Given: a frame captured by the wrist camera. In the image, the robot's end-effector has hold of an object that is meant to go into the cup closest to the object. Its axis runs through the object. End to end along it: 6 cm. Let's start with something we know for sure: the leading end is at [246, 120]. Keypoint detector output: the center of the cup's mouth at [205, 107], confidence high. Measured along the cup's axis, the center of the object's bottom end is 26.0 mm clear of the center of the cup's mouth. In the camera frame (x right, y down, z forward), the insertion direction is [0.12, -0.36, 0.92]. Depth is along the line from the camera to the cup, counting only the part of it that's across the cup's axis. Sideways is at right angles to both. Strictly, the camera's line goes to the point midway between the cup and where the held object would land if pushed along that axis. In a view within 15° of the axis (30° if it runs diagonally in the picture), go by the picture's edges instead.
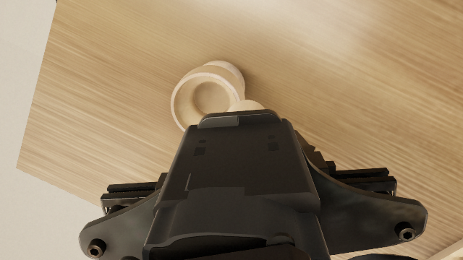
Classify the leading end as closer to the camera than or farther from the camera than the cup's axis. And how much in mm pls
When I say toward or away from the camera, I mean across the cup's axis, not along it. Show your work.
Leading end at [246, 120], cup at [205, 107]
Gap along the axis ≈ 26.0 mm
Pushed straight in, it lands at [250, 106]
Its miss has a component of 19.2 px closer to the camera
Scale that way ≈ 1.45 px/mm
Offset = 19.2 / 1.45 = 13.2 mm
Answer: 13.2 mm closer
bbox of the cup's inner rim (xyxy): [174, 76, 237, 137]
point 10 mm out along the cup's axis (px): [202, 112]
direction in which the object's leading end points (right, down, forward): [0.05, -0.37, 0.93]
